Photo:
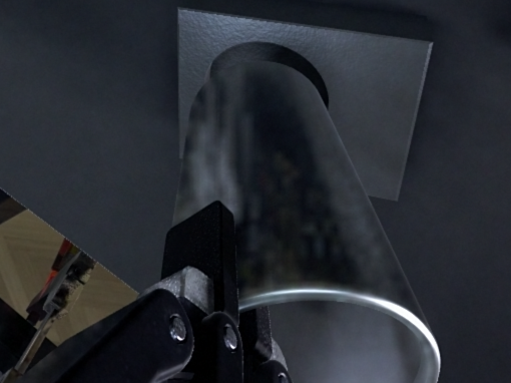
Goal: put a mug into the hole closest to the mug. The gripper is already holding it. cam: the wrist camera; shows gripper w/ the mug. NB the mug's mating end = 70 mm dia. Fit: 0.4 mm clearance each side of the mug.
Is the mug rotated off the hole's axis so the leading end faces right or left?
left
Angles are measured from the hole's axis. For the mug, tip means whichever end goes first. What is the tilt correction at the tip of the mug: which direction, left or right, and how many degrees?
Right, 16°
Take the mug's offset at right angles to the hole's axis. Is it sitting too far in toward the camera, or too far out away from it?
Too far in toward the camera
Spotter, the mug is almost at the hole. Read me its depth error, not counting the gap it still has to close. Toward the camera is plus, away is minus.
+4.8 mm
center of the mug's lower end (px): (256, 116)
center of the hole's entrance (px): (264, 97)
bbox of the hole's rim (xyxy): [203, 41, 328, 149]
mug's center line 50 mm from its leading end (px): (267, 190)
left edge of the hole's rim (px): (204, 77)
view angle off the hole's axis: 36°
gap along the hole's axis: 23.8 mm
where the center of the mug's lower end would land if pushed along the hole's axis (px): (264, 90)
